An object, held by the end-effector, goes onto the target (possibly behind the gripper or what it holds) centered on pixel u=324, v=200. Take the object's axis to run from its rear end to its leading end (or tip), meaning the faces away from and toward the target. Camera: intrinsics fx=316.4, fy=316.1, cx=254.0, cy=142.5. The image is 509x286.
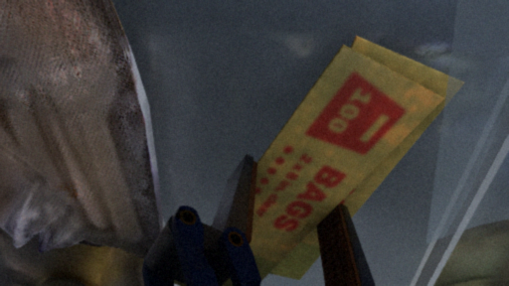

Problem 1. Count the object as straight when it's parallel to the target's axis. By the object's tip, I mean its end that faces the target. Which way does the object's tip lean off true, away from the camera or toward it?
Away

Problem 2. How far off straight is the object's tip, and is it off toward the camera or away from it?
6.4°, away from the camera

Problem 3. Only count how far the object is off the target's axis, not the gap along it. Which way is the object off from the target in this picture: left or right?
left

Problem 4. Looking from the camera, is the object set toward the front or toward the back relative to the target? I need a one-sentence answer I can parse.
It is set toward the front.

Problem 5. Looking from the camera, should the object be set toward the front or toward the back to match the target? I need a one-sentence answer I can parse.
It should be set toward the back.

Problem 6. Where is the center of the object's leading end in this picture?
(277, 208)

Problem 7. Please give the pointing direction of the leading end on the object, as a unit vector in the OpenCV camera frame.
[0.05, -0.52, 0.85]

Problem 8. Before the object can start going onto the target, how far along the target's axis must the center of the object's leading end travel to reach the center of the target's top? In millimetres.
14.4 mm

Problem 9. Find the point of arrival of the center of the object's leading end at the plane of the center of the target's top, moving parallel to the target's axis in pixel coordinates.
(279, 190)
